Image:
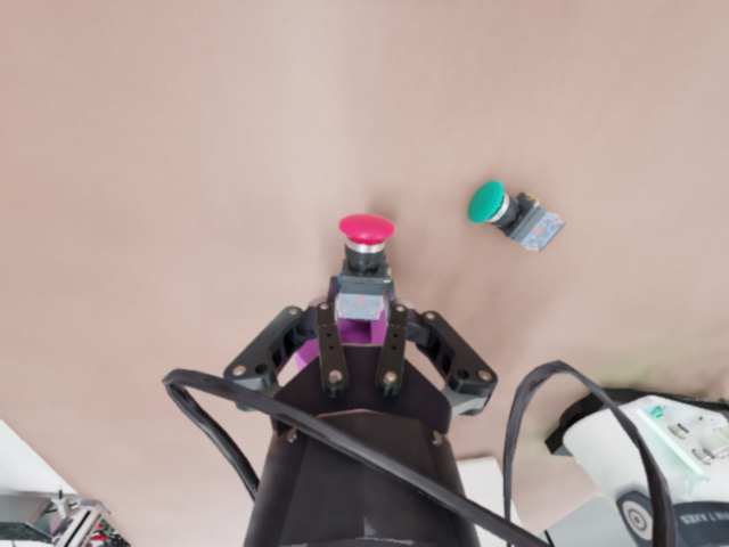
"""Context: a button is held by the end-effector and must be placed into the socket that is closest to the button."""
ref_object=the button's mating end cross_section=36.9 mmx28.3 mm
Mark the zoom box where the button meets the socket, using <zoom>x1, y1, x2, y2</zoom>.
<zoom>190, 140, 450, 400</zoom>
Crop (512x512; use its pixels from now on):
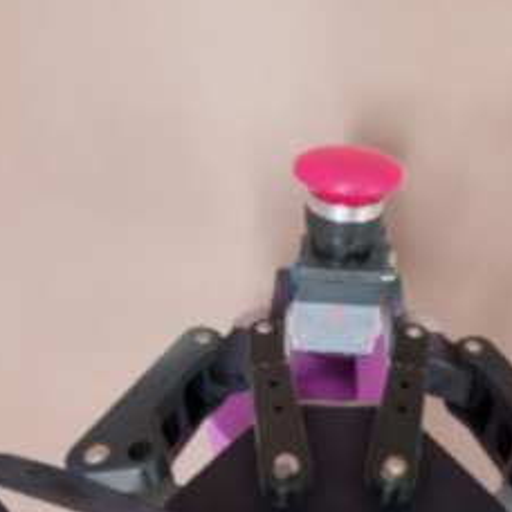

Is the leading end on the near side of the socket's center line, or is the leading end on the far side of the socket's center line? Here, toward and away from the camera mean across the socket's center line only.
near side

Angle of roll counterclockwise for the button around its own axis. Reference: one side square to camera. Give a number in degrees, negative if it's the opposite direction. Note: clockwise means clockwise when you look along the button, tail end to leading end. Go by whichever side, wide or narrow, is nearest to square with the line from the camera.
4

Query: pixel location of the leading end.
(331, 335)

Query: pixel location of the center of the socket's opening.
(316, 376)

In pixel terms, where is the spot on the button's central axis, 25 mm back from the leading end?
(336, 286)

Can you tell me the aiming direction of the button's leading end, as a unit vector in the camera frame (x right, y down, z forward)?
[-0.09, 0.86, 0.51]

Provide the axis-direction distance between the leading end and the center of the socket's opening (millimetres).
33.9 mm

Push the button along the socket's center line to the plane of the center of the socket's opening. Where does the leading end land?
(324, 392)
